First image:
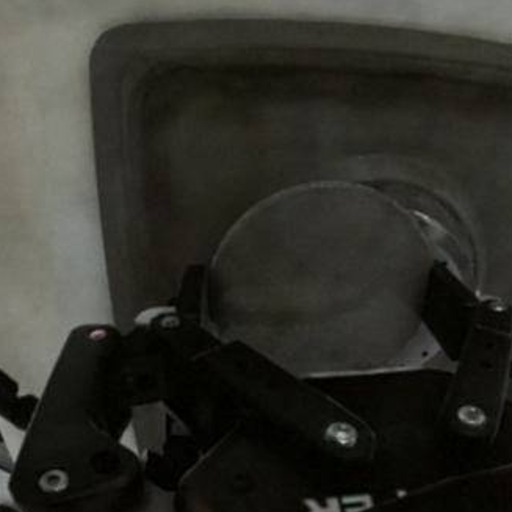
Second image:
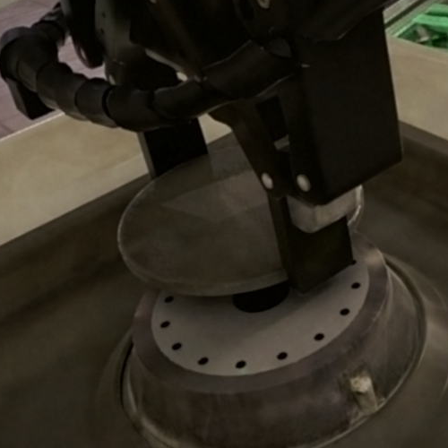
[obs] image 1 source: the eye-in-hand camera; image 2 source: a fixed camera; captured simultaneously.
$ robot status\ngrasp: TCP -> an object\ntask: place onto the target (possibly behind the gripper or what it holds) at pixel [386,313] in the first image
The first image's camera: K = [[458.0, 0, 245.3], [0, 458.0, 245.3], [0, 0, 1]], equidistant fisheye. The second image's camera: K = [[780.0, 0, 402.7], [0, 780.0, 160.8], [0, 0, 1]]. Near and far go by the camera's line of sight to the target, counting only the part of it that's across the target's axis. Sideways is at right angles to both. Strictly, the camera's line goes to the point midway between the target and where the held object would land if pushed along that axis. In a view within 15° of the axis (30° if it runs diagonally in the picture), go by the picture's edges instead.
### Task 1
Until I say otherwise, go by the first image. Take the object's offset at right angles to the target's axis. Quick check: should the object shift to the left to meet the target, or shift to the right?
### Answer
It should shift to the right.
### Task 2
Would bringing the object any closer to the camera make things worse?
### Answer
Yes
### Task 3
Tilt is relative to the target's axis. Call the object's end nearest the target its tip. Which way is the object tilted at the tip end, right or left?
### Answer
Left
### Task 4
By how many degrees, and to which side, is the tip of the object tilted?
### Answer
2° to the left
